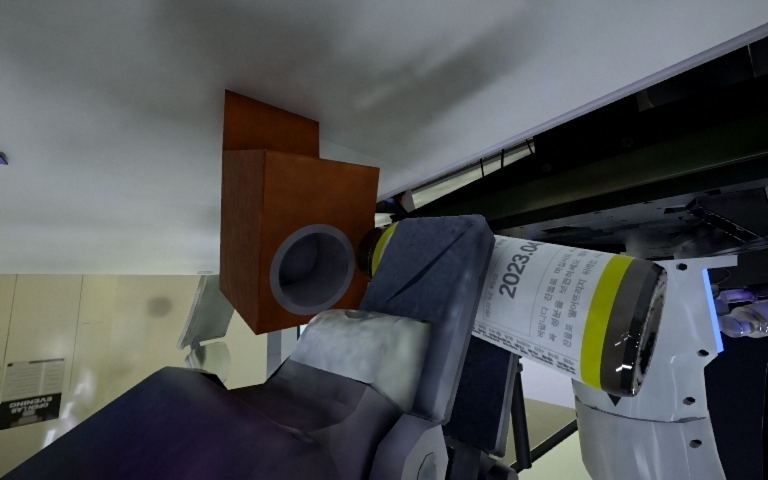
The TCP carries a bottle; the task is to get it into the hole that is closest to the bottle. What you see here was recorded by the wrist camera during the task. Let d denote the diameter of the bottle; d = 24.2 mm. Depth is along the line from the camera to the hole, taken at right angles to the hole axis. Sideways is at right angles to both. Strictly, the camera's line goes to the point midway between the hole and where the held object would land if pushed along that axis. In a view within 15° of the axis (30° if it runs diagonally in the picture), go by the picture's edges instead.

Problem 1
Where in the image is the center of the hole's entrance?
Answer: (316, 270)
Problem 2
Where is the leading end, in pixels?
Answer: (379, 253)
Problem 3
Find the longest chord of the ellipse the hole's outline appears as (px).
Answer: 78
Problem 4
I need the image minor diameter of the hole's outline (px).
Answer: 65
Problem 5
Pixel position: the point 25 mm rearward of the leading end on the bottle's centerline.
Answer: (438, 271)
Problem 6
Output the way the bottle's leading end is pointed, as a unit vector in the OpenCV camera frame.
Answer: [-0.66, -0.16, 0.73]
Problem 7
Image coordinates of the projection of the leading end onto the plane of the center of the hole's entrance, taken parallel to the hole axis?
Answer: (353, 244)
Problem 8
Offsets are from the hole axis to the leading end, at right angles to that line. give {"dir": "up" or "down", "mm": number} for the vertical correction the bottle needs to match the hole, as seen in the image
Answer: {"dir": "down", "mm": 13.7}
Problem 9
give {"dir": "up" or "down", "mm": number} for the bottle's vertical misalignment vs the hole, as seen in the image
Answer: {"dir": "up", "mm": 13.7}
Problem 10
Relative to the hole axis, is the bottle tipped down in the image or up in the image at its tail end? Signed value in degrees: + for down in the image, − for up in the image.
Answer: -3
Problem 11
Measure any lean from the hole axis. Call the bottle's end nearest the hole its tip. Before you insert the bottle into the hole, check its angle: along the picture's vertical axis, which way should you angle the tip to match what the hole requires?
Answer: Up
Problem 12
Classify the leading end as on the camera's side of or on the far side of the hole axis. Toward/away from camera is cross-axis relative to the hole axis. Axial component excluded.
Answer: far side
